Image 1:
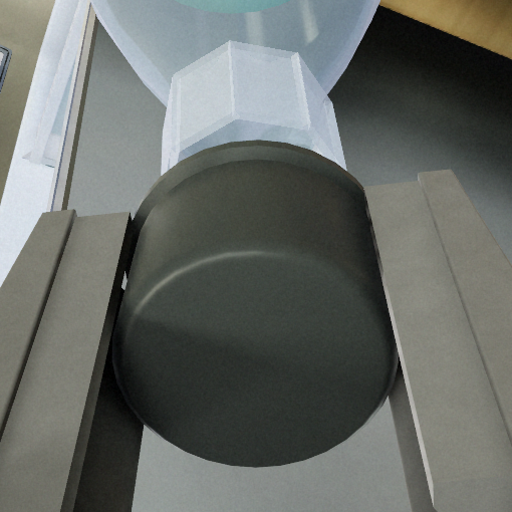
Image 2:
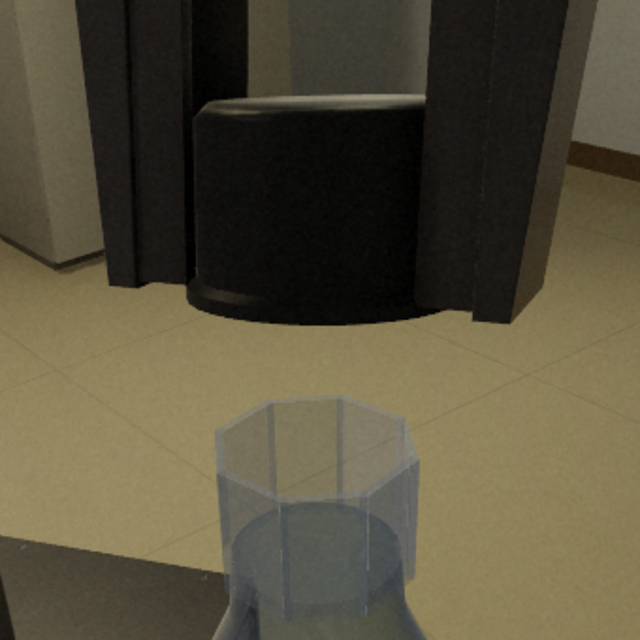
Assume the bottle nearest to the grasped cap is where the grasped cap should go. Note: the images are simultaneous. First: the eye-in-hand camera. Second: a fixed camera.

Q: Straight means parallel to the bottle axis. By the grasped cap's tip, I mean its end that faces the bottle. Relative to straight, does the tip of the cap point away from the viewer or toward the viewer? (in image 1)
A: away

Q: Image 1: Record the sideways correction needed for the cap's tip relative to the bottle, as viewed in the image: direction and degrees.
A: Left, 3°

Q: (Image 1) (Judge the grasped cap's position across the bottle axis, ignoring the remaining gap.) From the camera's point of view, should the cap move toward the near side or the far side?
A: Toward the far side.
